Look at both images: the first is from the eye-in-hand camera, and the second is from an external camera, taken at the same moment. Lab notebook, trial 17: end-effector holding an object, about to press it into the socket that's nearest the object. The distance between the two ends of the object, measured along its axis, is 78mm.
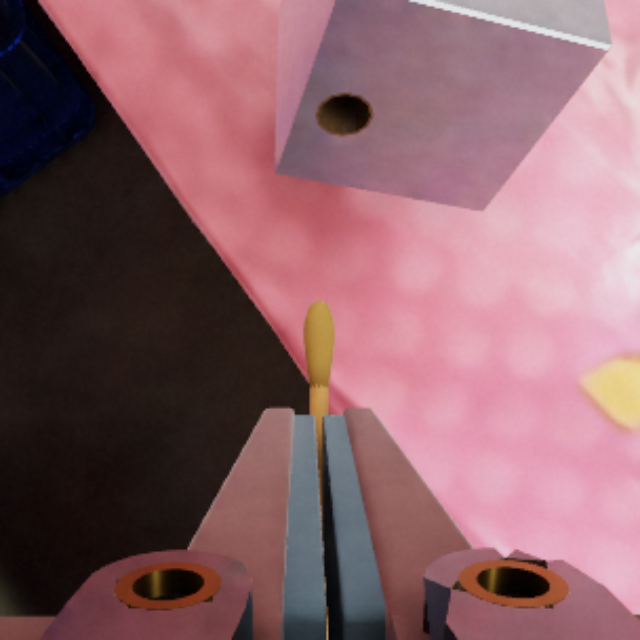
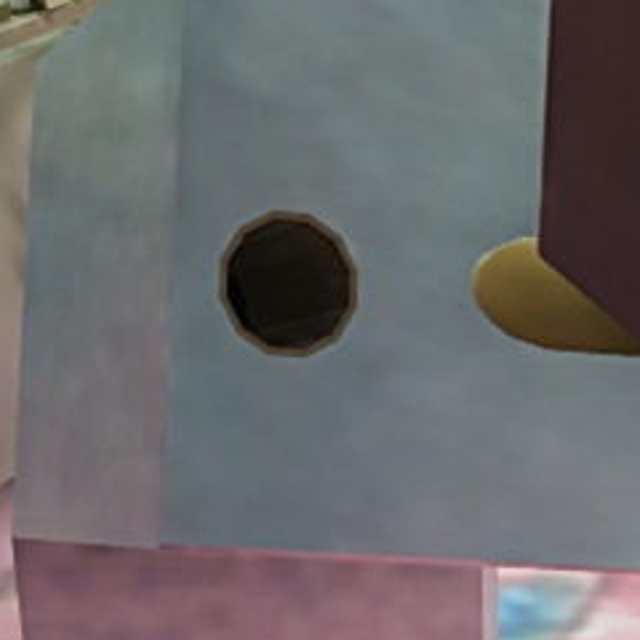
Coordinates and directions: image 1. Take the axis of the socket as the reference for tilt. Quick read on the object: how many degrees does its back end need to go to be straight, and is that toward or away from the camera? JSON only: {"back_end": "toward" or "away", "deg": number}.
{"back_end": "toward", "deg": 14.2}

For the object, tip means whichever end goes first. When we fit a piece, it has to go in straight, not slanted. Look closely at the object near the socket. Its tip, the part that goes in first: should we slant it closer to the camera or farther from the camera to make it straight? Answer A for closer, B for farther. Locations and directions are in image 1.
B

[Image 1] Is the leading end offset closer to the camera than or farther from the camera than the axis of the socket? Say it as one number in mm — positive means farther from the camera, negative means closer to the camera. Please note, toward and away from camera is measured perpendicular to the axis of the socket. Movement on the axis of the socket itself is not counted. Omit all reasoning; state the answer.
2.7

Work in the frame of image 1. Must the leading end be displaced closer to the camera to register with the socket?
Yes

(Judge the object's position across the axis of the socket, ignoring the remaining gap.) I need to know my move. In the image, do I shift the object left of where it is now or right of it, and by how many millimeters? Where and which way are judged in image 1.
Right of it, 4.2 mm

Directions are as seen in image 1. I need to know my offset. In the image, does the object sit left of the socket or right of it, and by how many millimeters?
Left of it, 4.2 mm
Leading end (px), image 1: (319, 301)
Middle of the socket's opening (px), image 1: (344, 115)
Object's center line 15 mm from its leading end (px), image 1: (319, 398)
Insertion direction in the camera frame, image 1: [0.01, -0.94, 0.35]
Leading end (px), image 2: (492, 279)
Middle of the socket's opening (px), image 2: (288, 283)
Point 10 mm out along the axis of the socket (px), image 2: (351, 264)
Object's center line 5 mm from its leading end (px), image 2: (553, 294)
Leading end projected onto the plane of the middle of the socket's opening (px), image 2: (239, 340)
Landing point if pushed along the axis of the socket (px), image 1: (319, 128)
